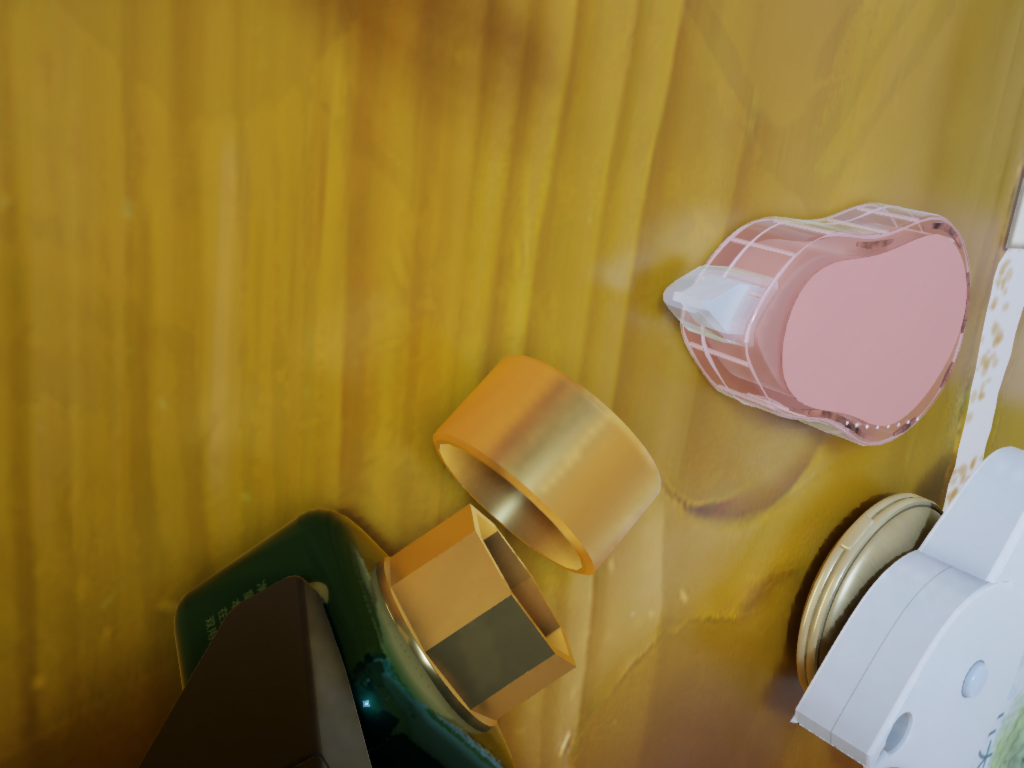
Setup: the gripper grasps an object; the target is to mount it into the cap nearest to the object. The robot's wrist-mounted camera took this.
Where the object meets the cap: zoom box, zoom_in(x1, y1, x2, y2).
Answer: zoom_in(240, 188, 820, 768)
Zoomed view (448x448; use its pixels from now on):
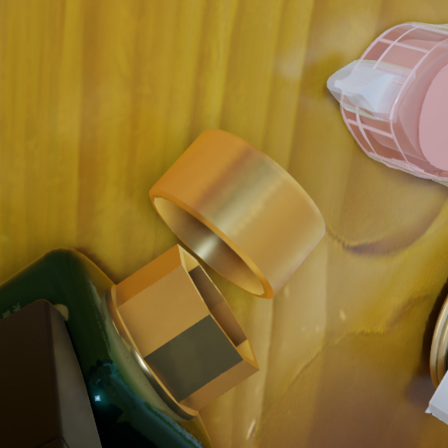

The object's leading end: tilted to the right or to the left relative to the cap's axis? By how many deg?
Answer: right, 15°

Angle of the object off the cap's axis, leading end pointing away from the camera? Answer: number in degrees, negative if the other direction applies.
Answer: -16

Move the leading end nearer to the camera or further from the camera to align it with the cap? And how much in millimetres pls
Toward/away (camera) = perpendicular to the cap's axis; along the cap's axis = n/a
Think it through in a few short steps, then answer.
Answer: Leading end at (220, 304), cap at (207, 246)
Gap along the axis ≈ 8.1 mm
Pushed straight in, it lands at (249, 269)
Its miss has a component of 10.4 px nearer to the camera
Scale that way ≈ 1.1 px/mm
Offset = 10.4 / 1.1 = 9.5 mm
Answer: further, 9.5 mm

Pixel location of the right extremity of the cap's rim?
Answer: (263, 294)

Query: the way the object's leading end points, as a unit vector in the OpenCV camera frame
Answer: [0.82, -0.57, -0.02]

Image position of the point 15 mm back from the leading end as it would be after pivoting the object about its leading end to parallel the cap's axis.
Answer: (162, 373)

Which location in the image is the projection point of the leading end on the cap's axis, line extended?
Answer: (179, 279)

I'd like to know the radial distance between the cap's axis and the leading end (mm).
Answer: 12.6 mm
